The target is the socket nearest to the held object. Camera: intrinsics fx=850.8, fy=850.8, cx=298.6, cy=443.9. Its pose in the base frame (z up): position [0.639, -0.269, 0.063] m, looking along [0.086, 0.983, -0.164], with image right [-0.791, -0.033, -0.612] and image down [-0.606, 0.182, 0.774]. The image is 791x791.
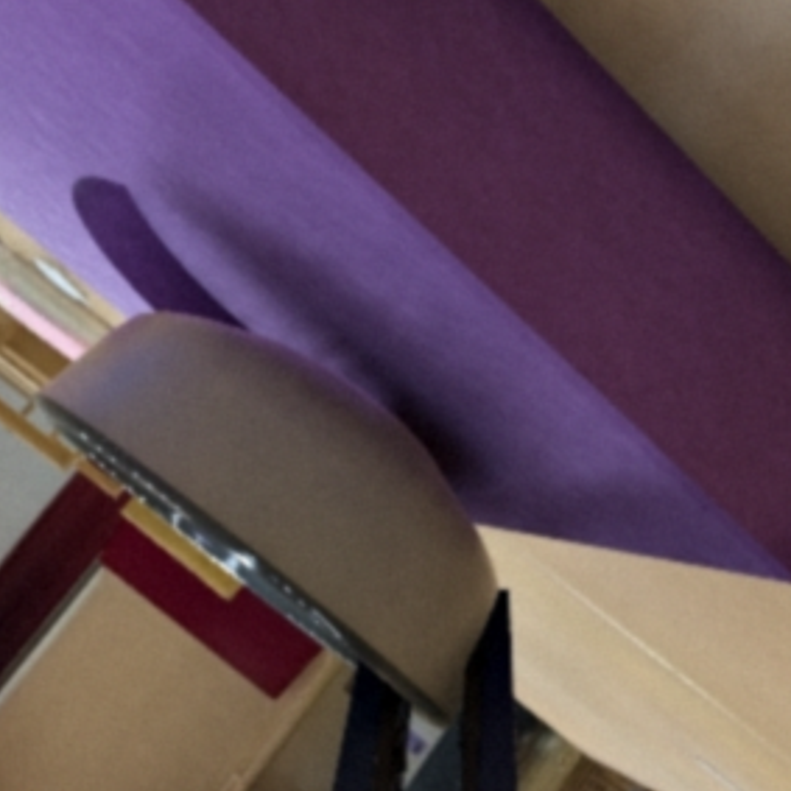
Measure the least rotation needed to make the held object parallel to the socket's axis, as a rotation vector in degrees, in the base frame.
[-1, 0, 0]
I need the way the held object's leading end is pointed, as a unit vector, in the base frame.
[0.00, 0.02, -1.00]
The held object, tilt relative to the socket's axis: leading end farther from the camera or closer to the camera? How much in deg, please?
1 deg farther
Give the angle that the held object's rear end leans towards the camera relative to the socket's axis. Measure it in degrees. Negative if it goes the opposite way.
1
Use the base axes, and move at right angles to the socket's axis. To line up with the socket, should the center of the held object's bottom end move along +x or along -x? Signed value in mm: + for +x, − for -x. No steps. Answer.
25.6
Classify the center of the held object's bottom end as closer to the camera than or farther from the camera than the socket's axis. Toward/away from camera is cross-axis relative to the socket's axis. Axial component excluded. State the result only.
closer
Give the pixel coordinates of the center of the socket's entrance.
[242, 339]
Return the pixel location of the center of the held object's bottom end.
[344, 418]
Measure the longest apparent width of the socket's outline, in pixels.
443
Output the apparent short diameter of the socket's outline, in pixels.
101
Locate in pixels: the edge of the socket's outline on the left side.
[68, 198]
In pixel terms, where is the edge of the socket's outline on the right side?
[411, 476]
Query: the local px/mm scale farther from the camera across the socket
1.2
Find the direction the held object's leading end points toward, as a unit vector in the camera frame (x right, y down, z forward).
[0.61, -0.77, 0.19]
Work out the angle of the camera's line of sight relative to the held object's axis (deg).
76
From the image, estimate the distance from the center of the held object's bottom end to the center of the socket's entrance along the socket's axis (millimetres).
1.6
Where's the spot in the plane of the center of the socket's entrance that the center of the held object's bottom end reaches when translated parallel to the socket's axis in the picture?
[349, 411]
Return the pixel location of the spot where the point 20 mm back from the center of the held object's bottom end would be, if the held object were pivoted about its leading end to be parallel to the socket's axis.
[278, 502]
